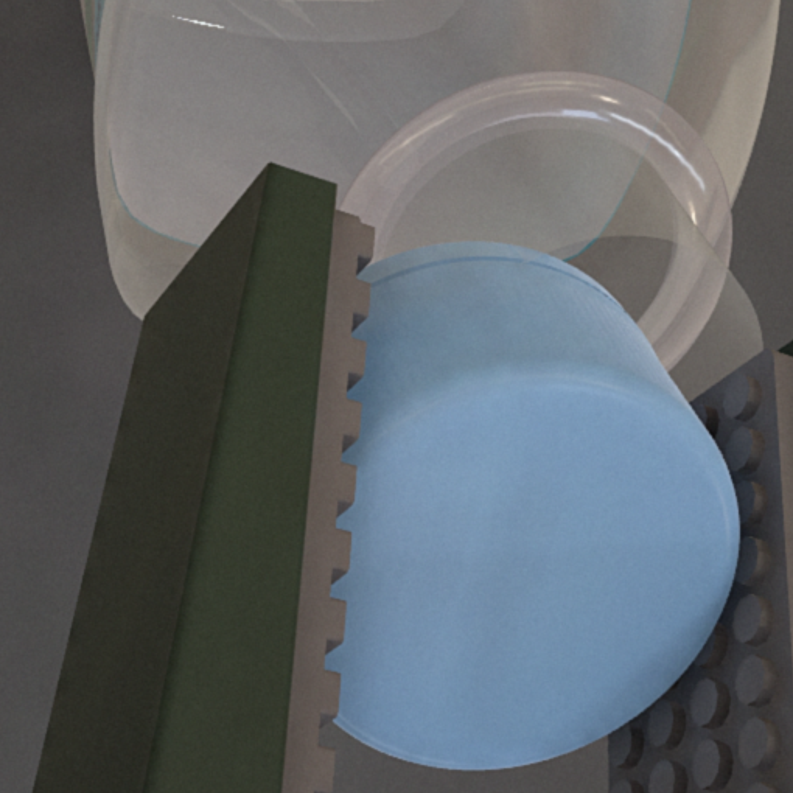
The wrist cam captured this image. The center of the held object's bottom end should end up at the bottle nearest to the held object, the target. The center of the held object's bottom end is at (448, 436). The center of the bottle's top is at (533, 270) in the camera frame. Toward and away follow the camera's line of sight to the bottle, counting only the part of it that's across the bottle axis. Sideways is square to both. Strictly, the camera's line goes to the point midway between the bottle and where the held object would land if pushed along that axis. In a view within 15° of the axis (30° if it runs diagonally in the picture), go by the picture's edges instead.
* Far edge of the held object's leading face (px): (527, 590)
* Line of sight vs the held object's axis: 33.4°
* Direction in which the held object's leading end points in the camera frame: [-0.22, -0.38, 0.90]
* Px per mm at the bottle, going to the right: 12.6
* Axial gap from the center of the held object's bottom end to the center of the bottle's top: 14.7 mm
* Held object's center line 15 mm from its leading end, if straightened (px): (502, 566)
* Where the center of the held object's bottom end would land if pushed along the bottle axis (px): (404, 330)
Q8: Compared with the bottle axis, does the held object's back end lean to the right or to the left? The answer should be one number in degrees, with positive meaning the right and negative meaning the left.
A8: 2.0
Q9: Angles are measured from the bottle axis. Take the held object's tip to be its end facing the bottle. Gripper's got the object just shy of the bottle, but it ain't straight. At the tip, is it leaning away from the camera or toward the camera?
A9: Away
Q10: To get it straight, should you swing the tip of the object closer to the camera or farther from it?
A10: closer
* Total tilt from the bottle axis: 4.6°
